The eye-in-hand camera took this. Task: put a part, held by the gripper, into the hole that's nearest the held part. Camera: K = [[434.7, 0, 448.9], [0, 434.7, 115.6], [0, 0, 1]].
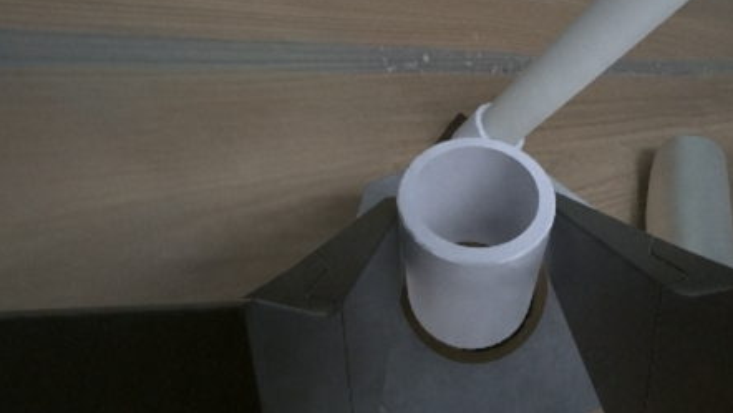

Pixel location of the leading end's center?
(469, 284)
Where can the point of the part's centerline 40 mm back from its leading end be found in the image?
(475, 193)
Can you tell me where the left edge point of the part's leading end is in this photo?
(408, 281)
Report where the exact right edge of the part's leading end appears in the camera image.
(530, 286)
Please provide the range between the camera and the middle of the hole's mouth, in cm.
13.7 cm
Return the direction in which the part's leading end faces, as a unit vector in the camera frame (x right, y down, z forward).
[0.00, 0.74, 0.67]
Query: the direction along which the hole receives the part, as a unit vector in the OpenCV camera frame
[0.12, 0.46, 0.88]
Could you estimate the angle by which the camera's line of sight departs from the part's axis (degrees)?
27 deg
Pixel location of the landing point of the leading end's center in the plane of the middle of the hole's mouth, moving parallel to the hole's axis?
(471, 287)
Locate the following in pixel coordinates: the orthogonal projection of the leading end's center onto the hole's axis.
(469, 274)
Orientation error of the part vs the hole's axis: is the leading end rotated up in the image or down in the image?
down
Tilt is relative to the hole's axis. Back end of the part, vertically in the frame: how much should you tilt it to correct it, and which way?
20°, down
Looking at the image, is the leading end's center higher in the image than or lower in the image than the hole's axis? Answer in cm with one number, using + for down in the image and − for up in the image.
0.3
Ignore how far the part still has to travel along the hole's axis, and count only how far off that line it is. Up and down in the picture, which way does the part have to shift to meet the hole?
Up
